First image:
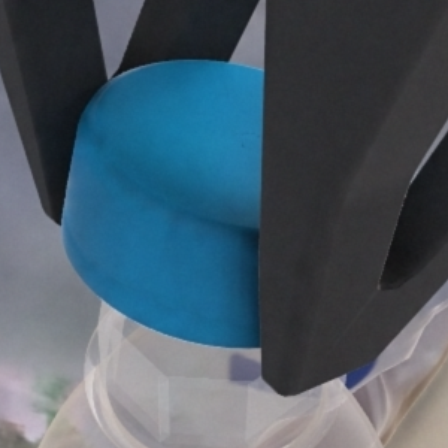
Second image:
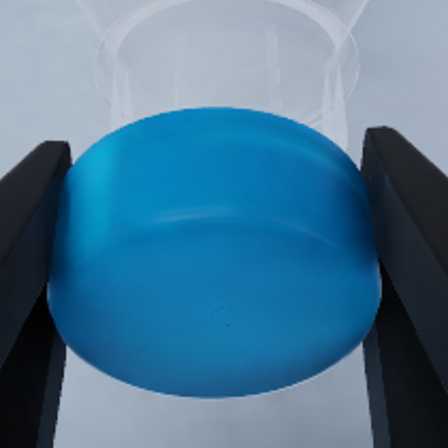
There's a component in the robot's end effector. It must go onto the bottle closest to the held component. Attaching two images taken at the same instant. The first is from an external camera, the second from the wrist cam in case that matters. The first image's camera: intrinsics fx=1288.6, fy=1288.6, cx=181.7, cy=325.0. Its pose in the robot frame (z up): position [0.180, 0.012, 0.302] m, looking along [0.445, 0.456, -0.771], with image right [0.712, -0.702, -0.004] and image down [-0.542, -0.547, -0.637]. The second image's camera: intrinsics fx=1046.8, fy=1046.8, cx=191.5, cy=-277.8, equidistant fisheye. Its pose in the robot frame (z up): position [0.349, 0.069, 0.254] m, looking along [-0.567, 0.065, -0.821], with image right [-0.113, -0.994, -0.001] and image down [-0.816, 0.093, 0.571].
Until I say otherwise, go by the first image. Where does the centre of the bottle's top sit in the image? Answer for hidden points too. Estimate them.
[216, 298]

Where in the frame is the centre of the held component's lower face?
[210, 247]

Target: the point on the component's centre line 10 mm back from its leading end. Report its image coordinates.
[229, 172]

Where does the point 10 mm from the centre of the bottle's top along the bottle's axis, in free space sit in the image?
[218, 236]

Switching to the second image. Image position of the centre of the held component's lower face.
[213, 215]

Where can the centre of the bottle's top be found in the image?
[229, 167]

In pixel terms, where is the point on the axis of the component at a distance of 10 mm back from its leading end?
[214, 288]

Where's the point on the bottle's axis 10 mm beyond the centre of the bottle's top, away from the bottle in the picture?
[231, 247]

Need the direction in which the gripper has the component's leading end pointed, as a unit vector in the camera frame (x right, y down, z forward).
[0.00, -0.36, 0.93]

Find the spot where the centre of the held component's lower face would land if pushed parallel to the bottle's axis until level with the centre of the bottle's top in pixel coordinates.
[212, 165]

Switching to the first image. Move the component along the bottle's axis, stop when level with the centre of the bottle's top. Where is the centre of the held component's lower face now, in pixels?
[210, 286]

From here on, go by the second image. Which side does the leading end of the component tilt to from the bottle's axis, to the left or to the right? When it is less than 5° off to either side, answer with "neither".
neither

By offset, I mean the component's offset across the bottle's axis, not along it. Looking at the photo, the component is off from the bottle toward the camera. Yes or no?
Yes

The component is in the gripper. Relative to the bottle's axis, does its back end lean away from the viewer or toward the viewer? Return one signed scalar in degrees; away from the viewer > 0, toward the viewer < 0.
-14

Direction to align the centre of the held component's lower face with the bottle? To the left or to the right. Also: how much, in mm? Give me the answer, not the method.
Right, 1.8 mm

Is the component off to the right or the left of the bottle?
It's off to the left.
